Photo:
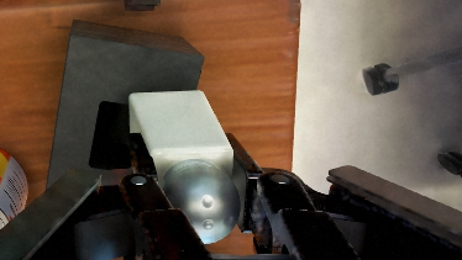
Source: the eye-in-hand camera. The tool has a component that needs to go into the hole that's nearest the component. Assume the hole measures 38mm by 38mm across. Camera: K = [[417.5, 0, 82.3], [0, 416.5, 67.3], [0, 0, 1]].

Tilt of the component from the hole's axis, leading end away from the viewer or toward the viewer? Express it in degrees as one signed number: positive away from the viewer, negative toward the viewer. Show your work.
Leading end at x=165, y=125
50 mm back along its center line: x=187, y=176
If it were straight, that would be at x=190, y=178
The difference has a component of 2.4 px toward the viewer
At about 2.39 px/mm, that's 2.4 / 2.39 = 1.0 mm
Its rear end leans asin(1.0 / 50) = 1° that way, so its leading end points away from the viewer
=> +1

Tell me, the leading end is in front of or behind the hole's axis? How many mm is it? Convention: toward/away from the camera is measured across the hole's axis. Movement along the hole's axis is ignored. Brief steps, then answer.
Leading end at x=165, y=125, hole at x=130, y=140
Gap along the axis ≈ 9.1 mm
Pushed straight in, it lands at x=162, y=118
Its miss has a component of 10.9 px toward the viewer
Scale that way ≈ 1.8 px/mm
Offset = 10.9 / 1.8 = 6.1 mm
=> In front, 6.1 mm

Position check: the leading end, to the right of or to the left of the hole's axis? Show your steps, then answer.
Leading end at x=165, y=125, hole at x=130, y=140
Gap along the axis ≈ 9.1 mm
Pushed straight in, it lands at x=162, y=118
Its miss has a component of 37.7 px to the right
Scale that way ≈ 1.96 px/mm
Offset = 37.7 / 1.96 = 19.2 mm
=> Right

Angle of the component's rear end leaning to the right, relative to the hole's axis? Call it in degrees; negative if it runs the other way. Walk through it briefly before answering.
Leading end at x=165, y=125
50 mm back along its center line: x=187, y=176
If it were straight, that would be at x=190, y=178
The difference has a component of 1.4 px to the left
At about 2.72 px/mm, that's 1.4 / 2.72 = 0.5 mm
Its rear end leans asin(0.5 / 50) = 1° that way, so its leading end points to the right
=> -1

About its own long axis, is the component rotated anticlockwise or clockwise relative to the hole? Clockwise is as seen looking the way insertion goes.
Anticlockwise

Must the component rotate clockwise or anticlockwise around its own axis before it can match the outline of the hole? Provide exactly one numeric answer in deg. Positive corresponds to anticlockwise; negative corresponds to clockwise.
-12
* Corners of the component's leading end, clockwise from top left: x=128, y=92, x=203, y=89, x=202, y=157, x=130, y=160
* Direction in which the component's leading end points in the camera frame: [0.03, -0.25, 0.97]
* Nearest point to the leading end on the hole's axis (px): x=131, y=147
